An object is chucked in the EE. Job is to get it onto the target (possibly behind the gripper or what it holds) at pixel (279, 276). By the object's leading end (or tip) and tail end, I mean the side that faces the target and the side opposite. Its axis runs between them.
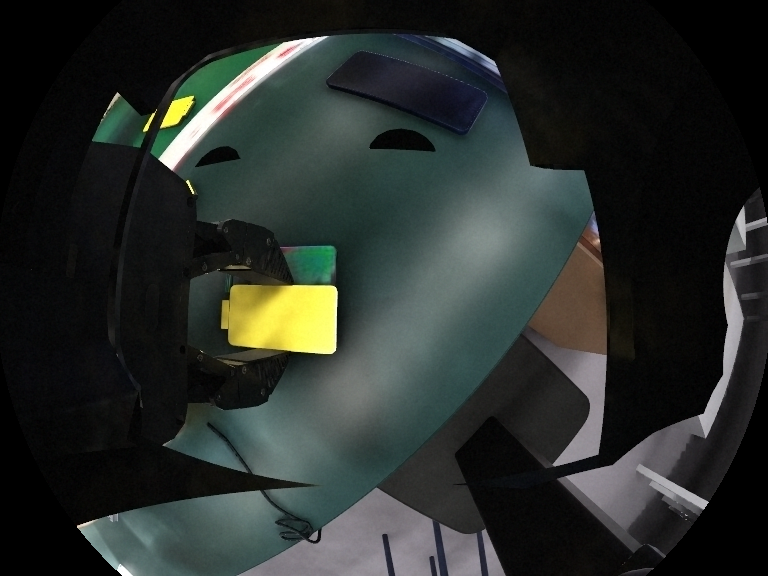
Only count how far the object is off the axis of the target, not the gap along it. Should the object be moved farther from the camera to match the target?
Yes
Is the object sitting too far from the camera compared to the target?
No
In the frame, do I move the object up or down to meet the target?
up
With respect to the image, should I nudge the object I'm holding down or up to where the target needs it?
up
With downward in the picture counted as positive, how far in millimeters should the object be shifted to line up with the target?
-32 mm
